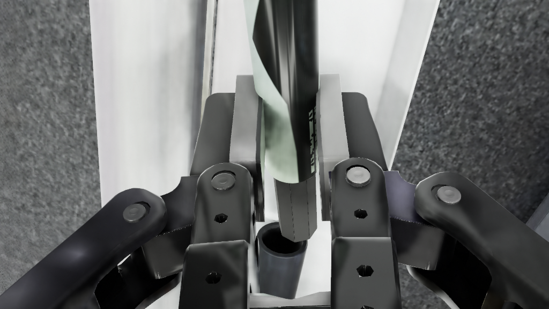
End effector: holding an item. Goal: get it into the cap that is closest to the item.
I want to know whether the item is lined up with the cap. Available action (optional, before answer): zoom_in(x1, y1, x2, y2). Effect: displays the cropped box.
zoom_in(230, 120, 410, 300)
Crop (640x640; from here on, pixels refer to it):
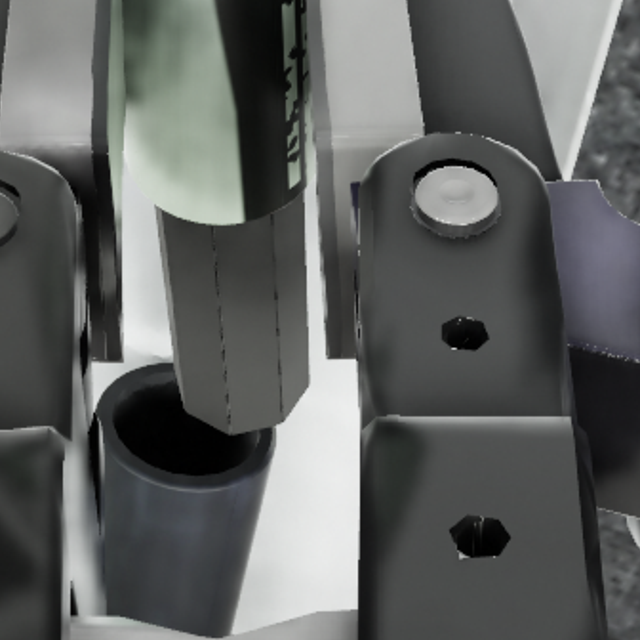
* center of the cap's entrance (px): (186, 422)
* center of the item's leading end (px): (241, 376)
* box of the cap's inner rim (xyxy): [112, 371, 260, 475]
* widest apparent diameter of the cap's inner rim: 150 px
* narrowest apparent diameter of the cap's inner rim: 102 px
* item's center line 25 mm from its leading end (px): (230, 227)
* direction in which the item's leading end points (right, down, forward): [0.07, 0.64, 0.77]
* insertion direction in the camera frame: [-0.13, 0.81, 0.57]
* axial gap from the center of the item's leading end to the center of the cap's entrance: 7 mm
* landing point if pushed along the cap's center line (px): (232, 423)
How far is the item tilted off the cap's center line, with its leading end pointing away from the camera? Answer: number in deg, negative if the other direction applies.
17
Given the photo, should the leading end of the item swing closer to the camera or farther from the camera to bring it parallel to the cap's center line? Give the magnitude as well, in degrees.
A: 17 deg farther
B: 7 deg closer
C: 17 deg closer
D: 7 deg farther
C
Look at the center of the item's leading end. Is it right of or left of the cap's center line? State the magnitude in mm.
5 mm right
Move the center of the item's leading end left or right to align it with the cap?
left
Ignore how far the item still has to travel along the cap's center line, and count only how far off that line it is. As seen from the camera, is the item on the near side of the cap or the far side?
far
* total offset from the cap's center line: 5 mm
